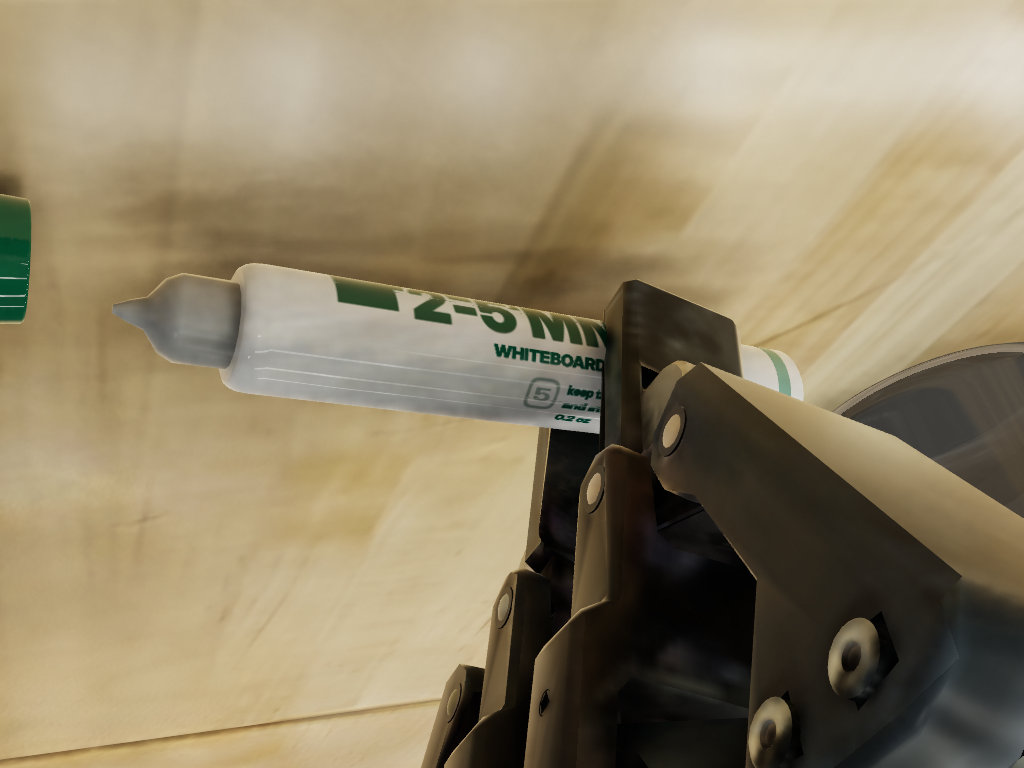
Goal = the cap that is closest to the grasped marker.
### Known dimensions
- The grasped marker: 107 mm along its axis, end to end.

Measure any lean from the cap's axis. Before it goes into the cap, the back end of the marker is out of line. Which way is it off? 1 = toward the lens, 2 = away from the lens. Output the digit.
1

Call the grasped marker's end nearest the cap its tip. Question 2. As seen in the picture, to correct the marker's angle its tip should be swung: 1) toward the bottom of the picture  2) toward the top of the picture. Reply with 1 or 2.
1

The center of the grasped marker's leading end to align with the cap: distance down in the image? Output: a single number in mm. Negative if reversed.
-5.0
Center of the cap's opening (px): (26, 261)
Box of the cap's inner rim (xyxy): [21, 205, 31, 318]
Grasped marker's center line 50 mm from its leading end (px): (468, 358)
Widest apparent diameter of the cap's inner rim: 113 px
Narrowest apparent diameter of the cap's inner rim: 8 px
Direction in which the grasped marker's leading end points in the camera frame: [-0.89, -0.12, -0.44]
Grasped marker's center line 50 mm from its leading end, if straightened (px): (464, 332)
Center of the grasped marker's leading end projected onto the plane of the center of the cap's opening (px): (23, 302)
